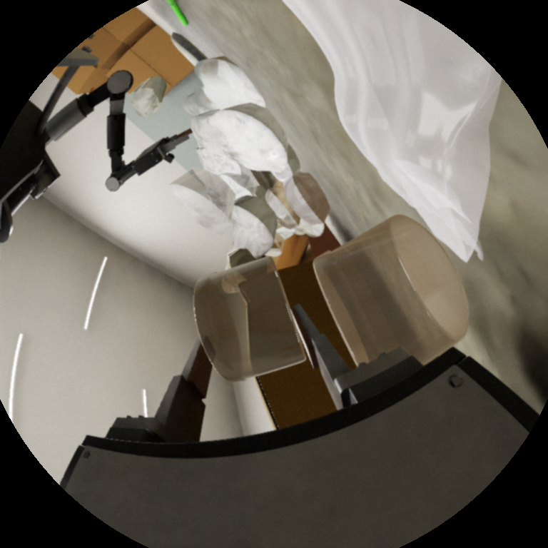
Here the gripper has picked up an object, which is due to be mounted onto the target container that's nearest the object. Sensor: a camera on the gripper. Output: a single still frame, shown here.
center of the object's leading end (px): (289, 307)
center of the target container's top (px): (347, 324)
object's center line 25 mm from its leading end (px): (260, 317)
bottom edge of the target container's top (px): (375, 384)
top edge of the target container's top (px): (315, 261)
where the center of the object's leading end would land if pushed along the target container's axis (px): (331, 284)
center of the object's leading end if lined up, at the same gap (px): (296, 348)
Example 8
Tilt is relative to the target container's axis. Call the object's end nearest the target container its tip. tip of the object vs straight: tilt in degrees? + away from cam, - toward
+20°
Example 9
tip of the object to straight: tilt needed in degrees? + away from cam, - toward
-20°
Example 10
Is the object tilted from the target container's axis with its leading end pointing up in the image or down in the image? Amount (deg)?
7° down
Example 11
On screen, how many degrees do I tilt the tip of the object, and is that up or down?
7°, up
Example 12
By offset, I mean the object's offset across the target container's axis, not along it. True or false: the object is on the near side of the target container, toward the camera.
False
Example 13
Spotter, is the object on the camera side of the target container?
No
